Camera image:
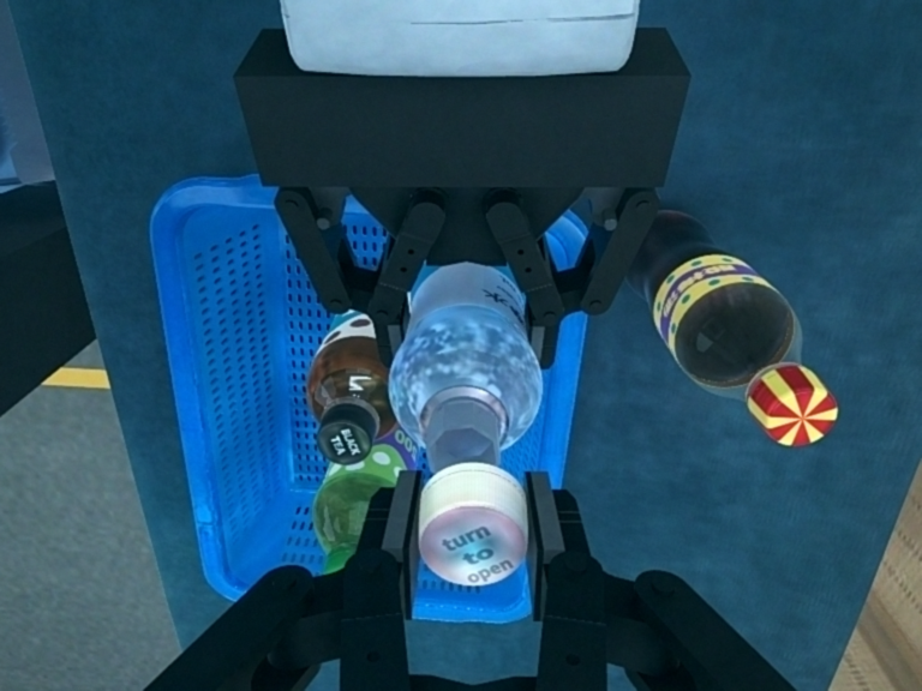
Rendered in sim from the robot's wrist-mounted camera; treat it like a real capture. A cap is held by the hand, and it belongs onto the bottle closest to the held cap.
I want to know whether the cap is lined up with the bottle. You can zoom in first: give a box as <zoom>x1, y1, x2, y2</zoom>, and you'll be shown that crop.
<zoom>350, 390, 560, 600</zoom>
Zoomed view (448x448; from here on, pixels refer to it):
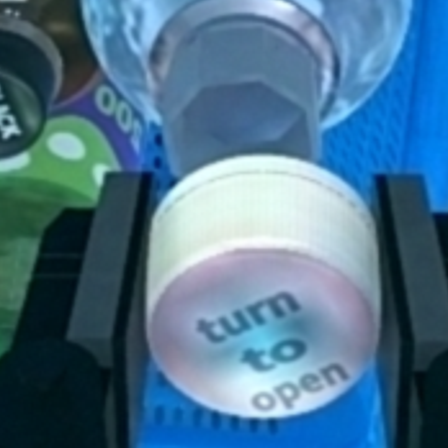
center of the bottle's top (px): [241, 139]
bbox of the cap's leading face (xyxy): [147, 154, 377, 334]
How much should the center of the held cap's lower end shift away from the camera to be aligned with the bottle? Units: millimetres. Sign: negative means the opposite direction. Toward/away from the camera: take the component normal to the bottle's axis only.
3.5
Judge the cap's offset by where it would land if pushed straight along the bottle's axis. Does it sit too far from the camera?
No.
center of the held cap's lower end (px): [263, 247]
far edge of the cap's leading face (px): [261, 334]
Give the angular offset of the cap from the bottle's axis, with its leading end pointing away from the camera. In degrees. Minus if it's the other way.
0.2
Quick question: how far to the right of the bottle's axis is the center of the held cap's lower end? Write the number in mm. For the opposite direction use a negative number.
3.3
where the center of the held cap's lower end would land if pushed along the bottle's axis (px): [263, 121]
